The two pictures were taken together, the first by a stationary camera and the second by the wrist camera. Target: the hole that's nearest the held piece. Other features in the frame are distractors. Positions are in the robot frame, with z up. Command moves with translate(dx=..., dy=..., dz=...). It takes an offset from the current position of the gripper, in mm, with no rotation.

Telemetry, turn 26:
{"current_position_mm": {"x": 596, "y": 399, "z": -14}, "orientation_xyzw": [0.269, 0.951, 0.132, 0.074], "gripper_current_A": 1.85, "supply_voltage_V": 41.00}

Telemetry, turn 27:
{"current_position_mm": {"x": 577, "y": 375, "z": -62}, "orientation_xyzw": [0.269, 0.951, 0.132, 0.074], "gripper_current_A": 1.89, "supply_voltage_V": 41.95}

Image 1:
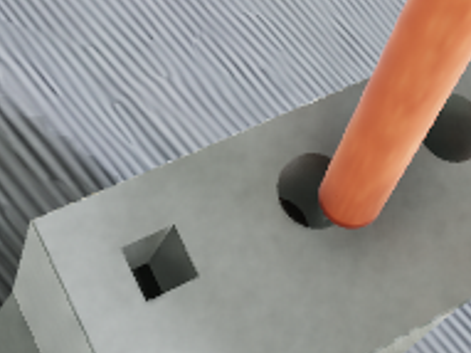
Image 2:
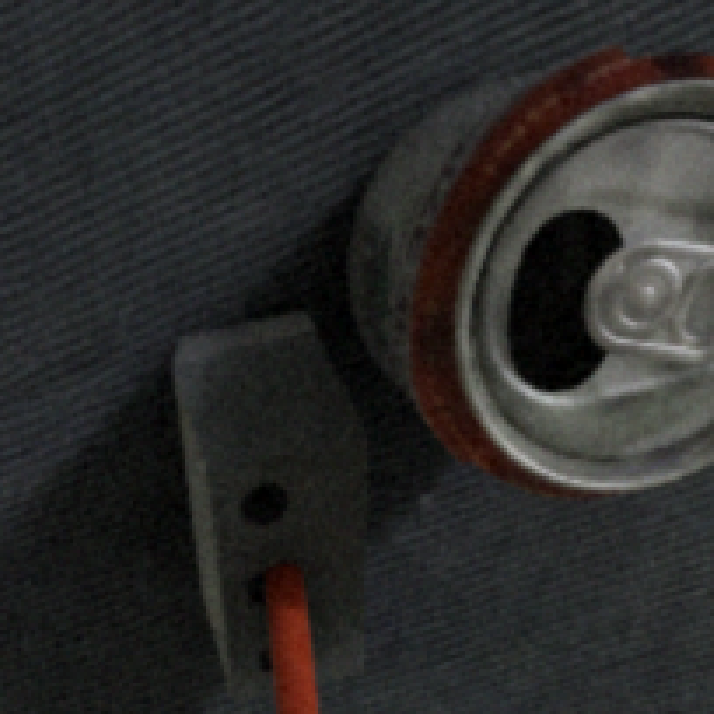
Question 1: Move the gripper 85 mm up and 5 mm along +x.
translate(dx=5, dy=0, dz=85)
